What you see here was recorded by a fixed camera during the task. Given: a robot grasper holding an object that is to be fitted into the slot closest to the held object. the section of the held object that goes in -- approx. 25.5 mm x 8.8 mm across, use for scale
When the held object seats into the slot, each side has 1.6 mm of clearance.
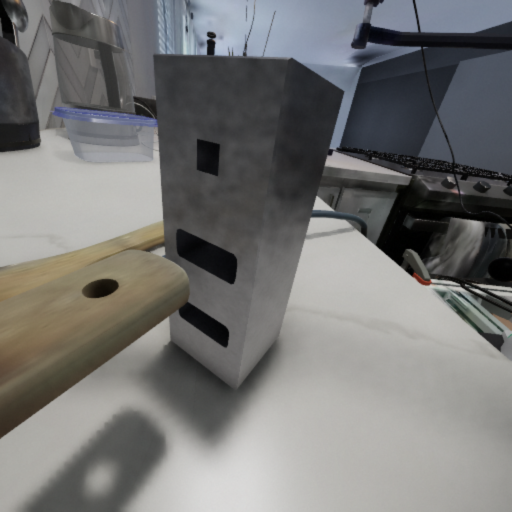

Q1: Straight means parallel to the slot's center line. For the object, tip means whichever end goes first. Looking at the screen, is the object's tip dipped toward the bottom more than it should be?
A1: No

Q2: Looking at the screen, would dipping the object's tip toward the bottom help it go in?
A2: Yes

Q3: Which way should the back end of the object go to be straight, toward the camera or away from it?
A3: Away from the camera, by 3°.

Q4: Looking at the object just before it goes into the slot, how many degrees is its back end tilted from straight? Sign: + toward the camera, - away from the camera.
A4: +3°

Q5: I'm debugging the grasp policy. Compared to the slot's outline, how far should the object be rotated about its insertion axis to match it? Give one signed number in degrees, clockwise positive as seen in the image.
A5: 2°

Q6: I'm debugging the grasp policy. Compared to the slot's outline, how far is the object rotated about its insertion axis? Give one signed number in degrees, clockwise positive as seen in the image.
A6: -2°

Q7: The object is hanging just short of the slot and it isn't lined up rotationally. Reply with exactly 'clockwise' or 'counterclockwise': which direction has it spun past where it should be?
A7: counterclockwise

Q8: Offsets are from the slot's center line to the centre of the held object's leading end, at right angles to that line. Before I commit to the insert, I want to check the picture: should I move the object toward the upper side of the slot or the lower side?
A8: Move it toward the lower side in the picture.

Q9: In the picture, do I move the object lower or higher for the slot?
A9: Move it lower in the picture.

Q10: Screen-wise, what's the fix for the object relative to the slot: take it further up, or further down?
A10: Take it further down on the screen.
